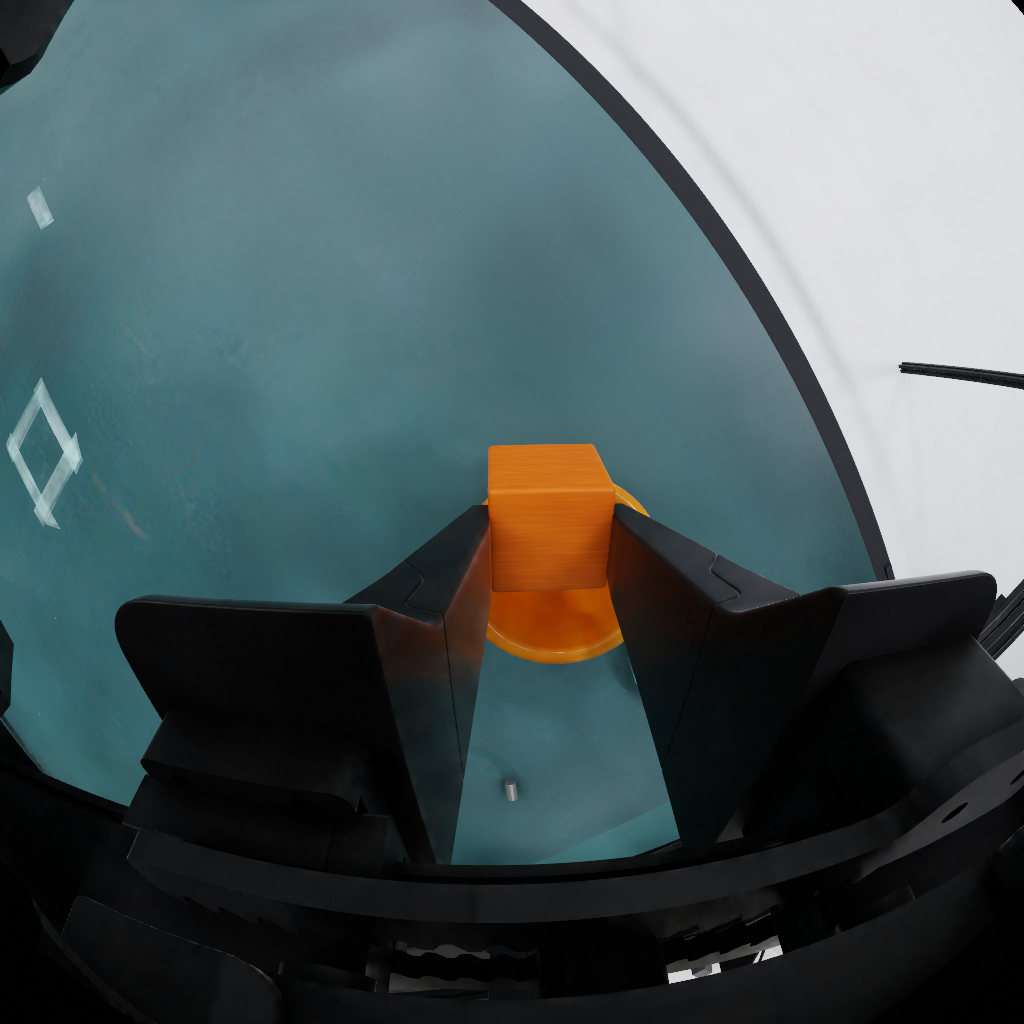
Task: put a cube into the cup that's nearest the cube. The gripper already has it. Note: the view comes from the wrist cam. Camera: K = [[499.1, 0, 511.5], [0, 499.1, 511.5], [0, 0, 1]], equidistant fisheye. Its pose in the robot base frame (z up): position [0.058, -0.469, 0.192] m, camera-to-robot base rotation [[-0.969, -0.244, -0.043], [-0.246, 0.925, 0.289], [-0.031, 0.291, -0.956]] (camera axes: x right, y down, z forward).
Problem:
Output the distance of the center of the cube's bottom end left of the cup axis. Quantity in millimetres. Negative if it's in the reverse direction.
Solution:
+2.2

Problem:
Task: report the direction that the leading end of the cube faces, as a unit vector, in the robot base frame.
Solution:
[0.12, -0.18, -0.98]

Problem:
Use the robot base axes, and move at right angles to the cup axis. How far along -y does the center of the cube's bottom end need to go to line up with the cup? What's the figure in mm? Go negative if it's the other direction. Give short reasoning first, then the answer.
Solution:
Move right ≈ 2.2 mm, along [-0.92, -0.38, 0.00]
Move farther from the camera ≈ 27.5 mm, along [-0.38, 0.92, 0.00]
y: 2.2 × -0.38 + 27.5 × 0.92 = 24.5 mm
Answer: -24.5

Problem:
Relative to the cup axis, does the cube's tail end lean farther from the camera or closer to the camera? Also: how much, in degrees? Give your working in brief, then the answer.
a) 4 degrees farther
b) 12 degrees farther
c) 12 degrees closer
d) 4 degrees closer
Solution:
Leading end at (540, 490)
20 mm back along its center line: (549, 531)
If it were straight, that would be at (543, 513)
The difference has a component of 18.9 px farther from the camera
At about 4.44 px/mm, that's 18.9 / 4.44 = 4.3 mm
Its tail end leans asin(4.3 / 20) = 12° that way, so its leading end points closer to the camera
Answer: b

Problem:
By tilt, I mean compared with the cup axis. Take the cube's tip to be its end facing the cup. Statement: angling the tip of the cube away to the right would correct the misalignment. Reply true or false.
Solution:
true

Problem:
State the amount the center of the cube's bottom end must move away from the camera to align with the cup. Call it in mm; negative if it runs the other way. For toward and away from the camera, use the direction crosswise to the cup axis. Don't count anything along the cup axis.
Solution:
+27.5

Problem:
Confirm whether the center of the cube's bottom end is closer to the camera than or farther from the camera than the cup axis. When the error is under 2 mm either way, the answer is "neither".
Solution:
Closer

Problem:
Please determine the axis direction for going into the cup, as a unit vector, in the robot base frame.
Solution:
[0.00, 0.00, -1.00]

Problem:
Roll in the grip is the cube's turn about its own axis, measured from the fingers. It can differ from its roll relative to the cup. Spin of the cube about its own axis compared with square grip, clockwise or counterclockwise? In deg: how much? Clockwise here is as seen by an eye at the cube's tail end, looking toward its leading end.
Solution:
0 degrees
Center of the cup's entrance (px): (560, 578)
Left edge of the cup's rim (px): (471, 588)
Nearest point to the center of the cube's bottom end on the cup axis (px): (562, 588)
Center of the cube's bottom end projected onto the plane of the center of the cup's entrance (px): (540, 484)
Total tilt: 12 degrees
